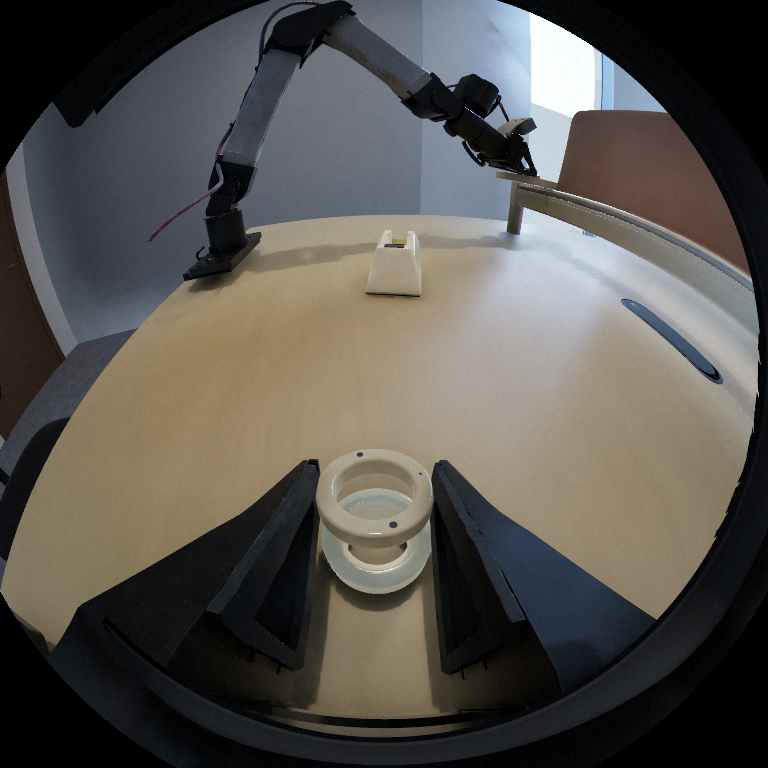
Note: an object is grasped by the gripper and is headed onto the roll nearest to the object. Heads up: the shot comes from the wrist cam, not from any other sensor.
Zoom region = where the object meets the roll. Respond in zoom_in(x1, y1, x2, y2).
zoom_in(220, 390, 480, 650)
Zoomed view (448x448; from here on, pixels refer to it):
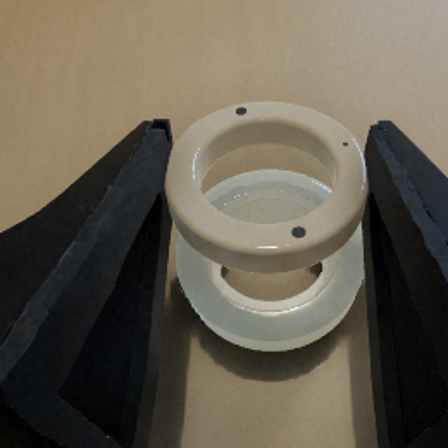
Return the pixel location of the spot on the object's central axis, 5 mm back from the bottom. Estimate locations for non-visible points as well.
(266, 176)
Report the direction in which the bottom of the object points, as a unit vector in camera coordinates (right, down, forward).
[-0.01, 0.88, 0.48]
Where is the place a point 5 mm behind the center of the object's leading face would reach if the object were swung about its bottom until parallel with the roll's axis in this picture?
(266, 181)
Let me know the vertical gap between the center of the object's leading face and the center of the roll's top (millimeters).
21
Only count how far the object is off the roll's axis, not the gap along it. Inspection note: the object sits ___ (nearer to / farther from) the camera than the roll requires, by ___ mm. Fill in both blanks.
Farther from, 4 mm
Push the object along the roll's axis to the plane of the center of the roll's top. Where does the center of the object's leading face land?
(269, 232)
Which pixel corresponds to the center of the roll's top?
(270, 247)
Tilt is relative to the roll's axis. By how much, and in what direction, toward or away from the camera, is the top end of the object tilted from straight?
12° away from the camera
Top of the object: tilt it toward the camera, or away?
Toward
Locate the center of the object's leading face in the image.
(267, 192)
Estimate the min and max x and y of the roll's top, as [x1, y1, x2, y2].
[176, 167, 365, 339]
